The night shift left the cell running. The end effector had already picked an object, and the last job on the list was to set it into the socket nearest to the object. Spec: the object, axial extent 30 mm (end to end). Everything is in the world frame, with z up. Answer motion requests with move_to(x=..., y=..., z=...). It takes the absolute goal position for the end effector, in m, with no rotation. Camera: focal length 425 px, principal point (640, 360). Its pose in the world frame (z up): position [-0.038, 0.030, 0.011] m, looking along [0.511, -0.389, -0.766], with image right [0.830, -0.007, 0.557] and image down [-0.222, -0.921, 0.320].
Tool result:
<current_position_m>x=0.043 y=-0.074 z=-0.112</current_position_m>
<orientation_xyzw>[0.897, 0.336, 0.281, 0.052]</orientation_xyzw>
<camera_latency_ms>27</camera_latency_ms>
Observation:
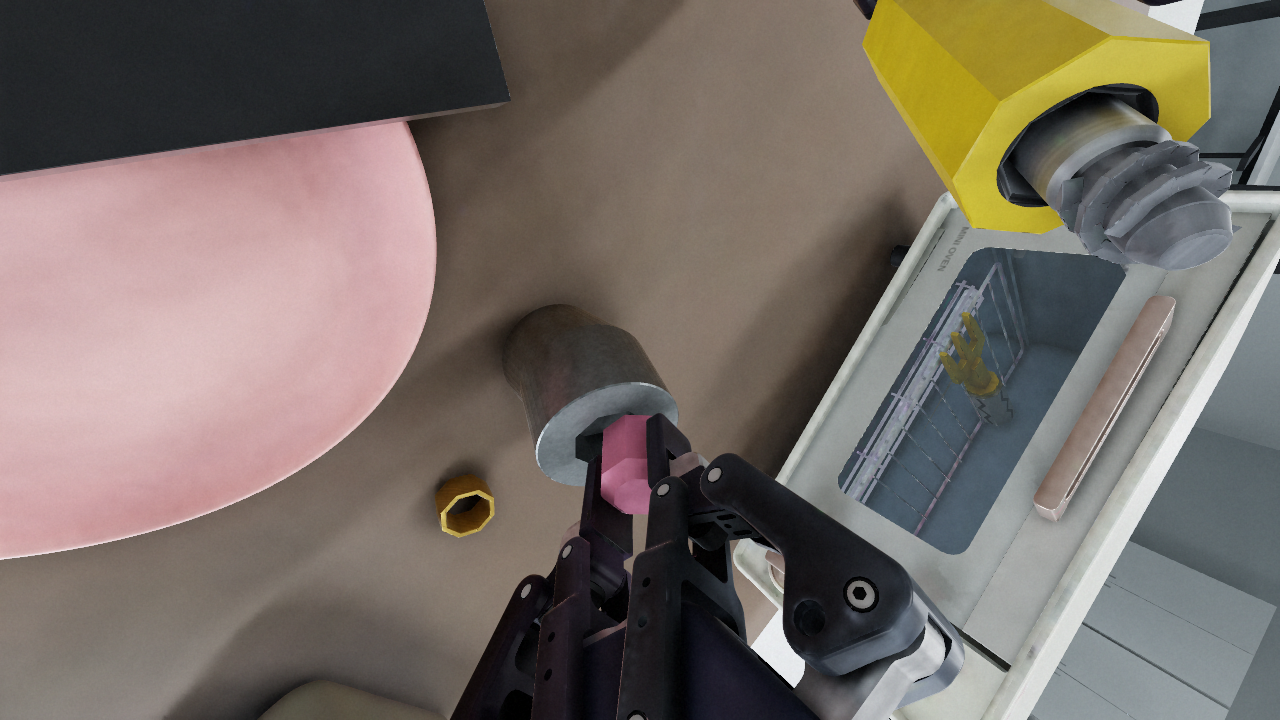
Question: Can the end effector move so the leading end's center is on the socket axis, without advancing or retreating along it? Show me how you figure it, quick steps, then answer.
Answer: Now at x=0.043 y=-0.074 z=-0.112
Move by x=-0.008 y=-0.004 z=-0.003
x: 0.043 - 0.008 = 0.035
y: -0.074 - 0.004 = -0.078
z: -0.112 - 0.003 = -0.115
=> move_to(x=0.035, y=-0.078, z=-0.115)
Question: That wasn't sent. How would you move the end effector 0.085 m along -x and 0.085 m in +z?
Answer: move_to(x=-0.042, y=-0.074, z=-0.027)
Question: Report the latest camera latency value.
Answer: 27 ms
